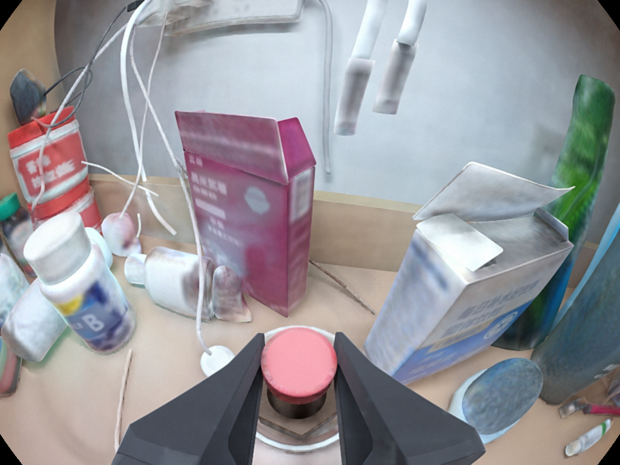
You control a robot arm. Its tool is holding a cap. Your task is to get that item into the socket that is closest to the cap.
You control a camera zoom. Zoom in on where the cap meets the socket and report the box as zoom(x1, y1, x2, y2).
zoom(230, 325, 370, 465)
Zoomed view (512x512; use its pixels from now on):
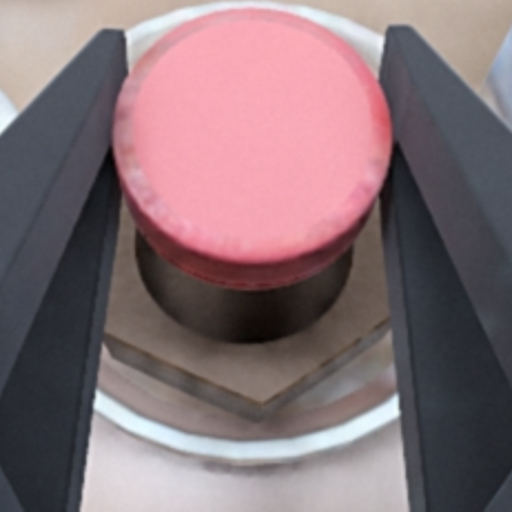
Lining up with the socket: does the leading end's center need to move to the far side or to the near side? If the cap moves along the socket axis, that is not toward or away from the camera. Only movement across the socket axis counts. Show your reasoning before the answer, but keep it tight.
Leading end at [249, 169], socket at [244, 243]
Gap along the axis ≈ 38.0 mm
Pushed straight in, it lands at [243, 252]
Its miss has a component of 9.0 px to the near side
Scale that way ≈ 5.61 px/mm
Offset = 9.0 / 5.61 = 1.6 mm
Answer: Far side
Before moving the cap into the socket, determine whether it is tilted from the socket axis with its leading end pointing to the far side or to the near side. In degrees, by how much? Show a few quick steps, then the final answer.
If it were straight, the cap would be seen about 22° from end-on
It's seen about 16° from end-on
Its top leans 22 - 16 = 6° to the near side, so its leading end points to the far side
Answer: 6° to the far side
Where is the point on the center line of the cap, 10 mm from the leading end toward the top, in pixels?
[251, 146]
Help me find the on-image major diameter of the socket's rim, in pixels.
219
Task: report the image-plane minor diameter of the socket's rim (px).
195
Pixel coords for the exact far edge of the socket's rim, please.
[250, 148]
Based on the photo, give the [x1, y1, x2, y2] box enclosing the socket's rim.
[134, 147, 353, 344]
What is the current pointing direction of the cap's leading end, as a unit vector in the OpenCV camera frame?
[-0.06, 0.73, 0.68]
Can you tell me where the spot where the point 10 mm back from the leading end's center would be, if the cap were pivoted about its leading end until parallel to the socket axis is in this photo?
[251, 138]
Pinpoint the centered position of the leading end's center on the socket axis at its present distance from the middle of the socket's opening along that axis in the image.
[250, 157]
